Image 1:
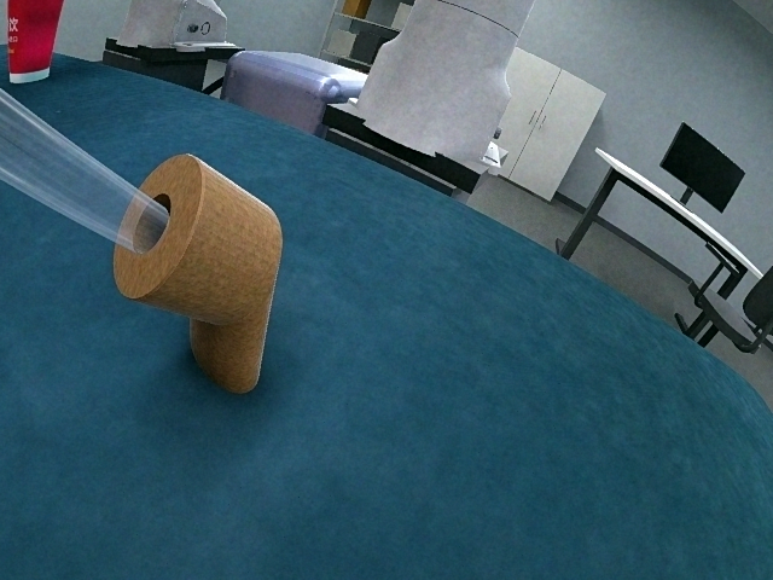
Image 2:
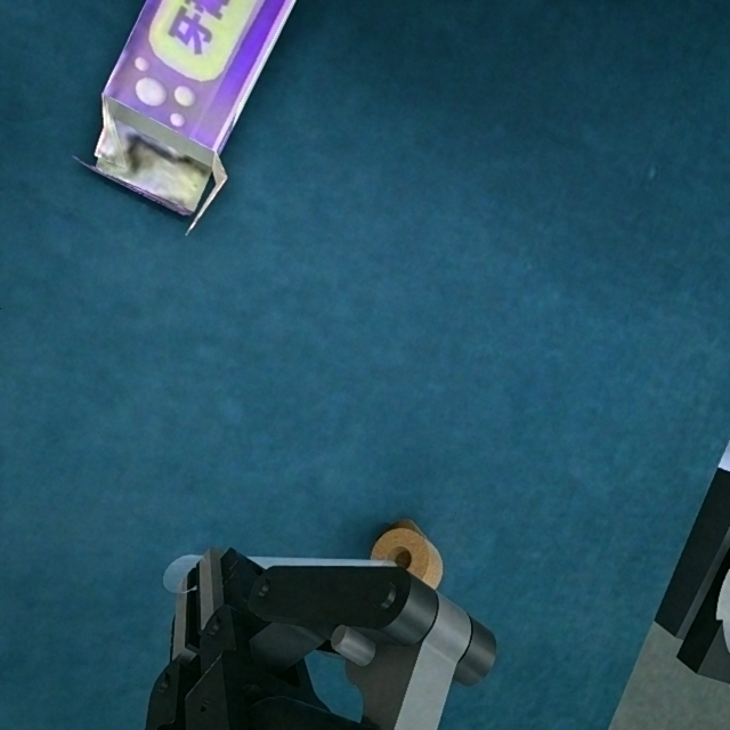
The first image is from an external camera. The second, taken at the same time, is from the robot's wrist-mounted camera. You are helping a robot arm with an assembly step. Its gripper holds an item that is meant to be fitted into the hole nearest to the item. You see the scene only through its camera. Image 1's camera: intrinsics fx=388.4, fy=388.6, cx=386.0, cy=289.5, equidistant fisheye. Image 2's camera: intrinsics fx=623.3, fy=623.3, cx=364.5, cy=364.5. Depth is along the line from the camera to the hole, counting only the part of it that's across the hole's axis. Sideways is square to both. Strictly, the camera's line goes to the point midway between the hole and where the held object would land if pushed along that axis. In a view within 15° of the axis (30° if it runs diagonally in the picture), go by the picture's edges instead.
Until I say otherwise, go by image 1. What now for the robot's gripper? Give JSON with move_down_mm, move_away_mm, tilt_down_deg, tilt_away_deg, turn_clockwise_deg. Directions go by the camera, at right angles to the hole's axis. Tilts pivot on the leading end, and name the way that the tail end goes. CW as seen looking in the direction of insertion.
{"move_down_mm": -1.5, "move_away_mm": 8.1, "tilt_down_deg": 4, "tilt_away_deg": 10, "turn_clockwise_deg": 0}
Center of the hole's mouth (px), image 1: (151, 222)
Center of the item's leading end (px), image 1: (150, 230)
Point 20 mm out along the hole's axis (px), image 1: (78, 186)
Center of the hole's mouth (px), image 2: (399, 559)
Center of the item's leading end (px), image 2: (388, 570)
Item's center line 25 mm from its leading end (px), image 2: (372, 570)
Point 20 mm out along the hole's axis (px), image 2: (387, 551)
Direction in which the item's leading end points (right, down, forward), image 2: [0.38, 0.29, 0.88]
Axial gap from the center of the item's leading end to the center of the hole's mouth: 4 mm
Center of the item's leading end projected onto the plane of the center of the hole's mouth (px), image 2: (391, 571)
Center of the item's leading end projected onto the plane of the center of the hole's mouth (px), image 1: (163, 236)
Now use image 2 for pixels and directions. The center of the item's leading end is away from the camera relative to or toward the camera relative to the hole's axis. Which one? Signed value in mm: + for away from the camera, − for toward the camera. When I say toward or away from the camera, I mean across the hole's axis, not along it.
1
